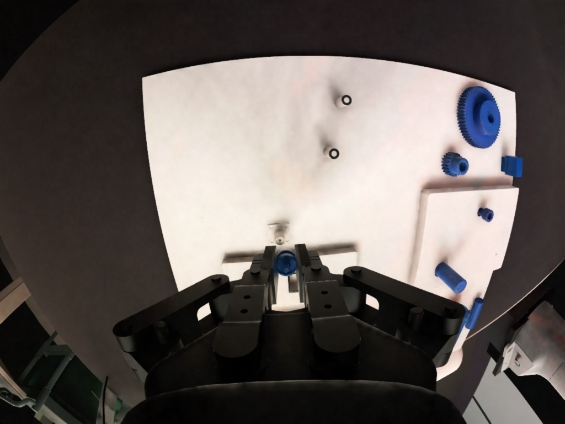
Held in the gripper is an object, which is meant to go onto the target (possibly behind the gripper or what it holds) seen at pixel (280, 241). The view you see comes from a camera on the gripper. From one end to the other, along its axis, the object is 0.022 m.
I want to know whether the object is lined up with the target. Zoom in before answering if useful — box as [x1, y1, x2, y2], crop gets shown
[240, 210, 340, 310]
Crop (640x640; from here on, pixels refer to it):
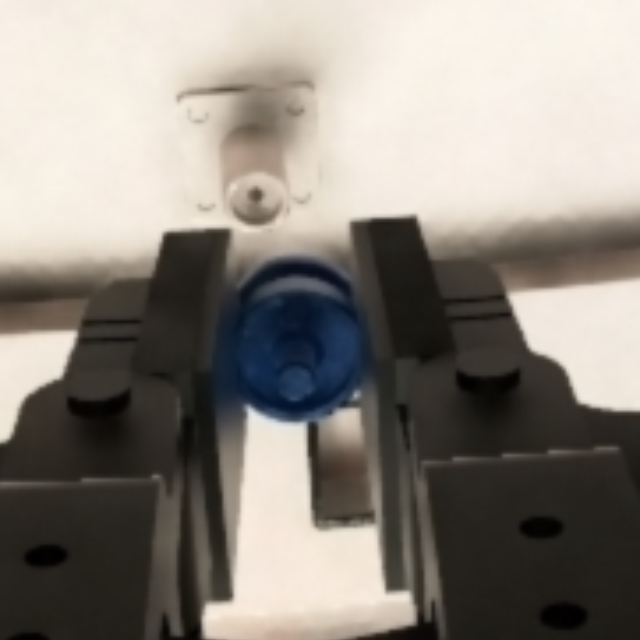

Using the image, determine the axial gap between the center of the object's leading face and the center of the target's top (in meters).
0.0245

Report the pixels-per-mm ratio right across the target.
8.4

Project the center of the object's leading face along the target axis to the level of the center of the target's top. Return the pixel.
(281,218)

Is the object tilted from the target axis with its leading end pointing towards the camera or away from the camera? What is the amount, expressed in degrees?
14° away

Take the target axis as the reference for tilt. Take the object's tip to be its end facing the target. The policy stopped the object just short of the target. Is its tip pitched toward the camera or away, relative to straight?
Its tip is pitched away from the camera.

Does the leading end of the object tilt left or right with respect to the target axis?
Right

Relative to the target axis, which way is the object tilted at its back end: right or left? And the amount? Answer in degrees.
3° left

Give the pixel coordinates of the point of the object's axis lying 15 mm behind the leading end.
(298,357)

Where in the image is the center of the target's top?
(256,202)

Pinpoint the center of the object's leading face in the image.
(297,315)

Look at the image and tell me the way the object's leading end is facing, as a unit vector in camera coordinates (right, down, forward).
[0.01, -0.08, 1.00]

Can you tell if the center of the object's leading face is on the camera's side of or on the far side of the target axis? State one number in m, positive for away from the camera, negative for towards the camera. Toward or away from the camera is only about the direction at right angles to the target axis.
0.0025

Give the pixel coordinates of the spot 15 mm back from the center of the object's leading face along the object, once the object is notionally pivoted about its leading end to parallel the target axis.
(309,389)
